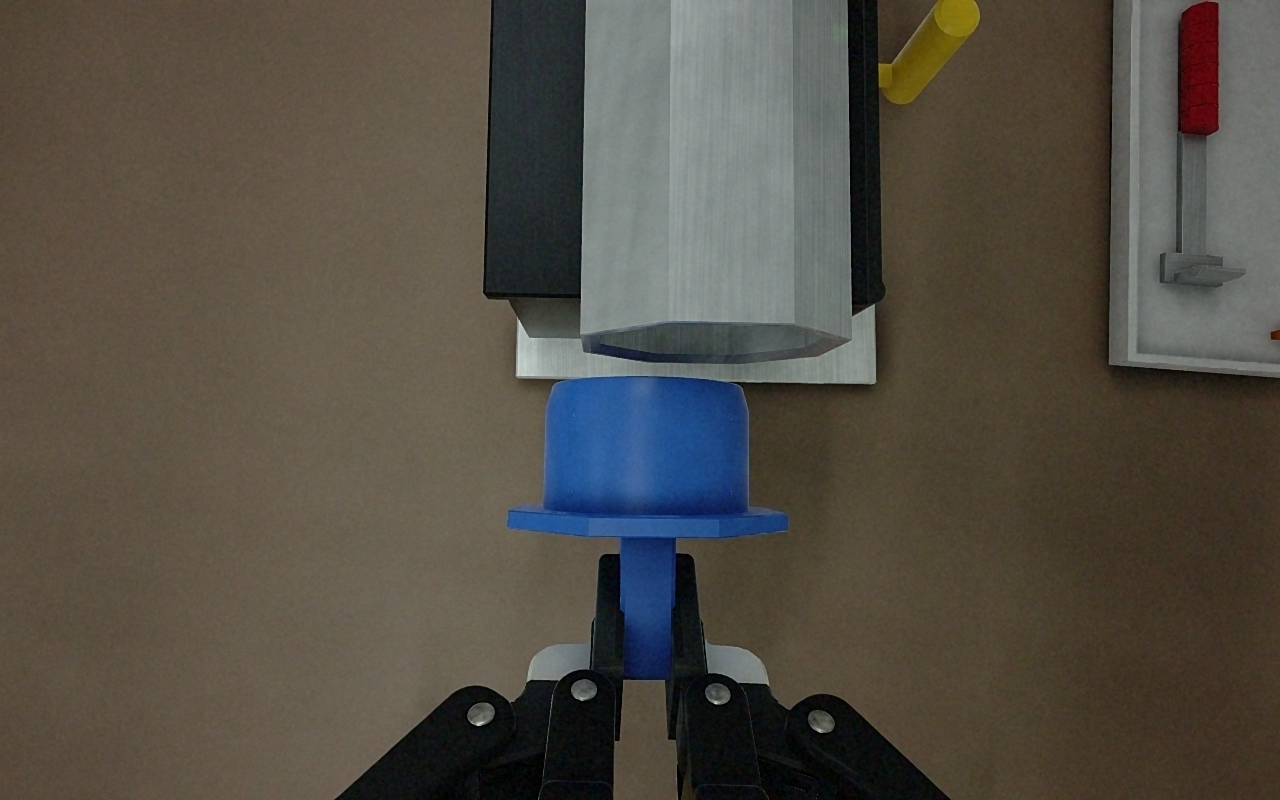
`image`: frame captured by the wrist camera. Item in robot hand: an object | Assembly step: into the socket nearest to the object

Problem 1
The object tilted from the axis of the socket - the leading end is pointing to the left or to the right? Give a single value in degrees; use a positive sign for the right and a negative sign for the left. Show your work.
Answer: Leading end at (647, 387)
50 mm back along its center line: (644, 598)
If it were straight, that would be at (645, 598)
The difference has a component of 0.8 px to the left
At about 4.23 px/mm, that's 0.8 / 4.23 = 0.2 mm
Its rear end leans asin(0.2 / 50) = 0° that way
Answer: 0
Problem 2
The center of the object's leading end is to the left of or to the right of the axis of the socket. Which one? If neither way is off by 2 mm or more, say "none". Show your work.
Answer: Leading end at (647, 387), socket at (709, 346)
Gap along the axis ≈ 8.4 mm
Pushed straight in, it lands at (647, 353)
Its miss has a component of 61.2 px to the left
Scale that way ≈ 4.25 px/mm
Offset = 61.2 / 4.25 = 14.4 mm
Answer: Left
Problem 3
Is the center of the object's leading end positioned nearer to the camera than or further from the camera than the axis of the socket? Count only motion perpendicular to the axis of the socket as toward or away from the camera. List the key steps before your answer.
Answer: Leading end at (647, 387), socket at (709, 346)
Gap along the axis ≈ 8.4 mm
Pushed straight in, it lands at (647, 353)
Its miss has a component of 6.5 px further from the camera
Scale that way ≈ 0.64 px/mm
Offset = 6.5 / 0.64 = 10.2 mm
Answer: Further
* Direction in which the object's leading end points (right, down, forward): [0.01, -1.00, 0.09]
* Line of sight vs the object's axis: 84°
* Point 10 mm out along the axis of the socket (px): (709, 390)
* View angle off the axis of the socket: 81°
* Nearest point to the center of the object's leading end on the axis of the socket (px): (709, 383)
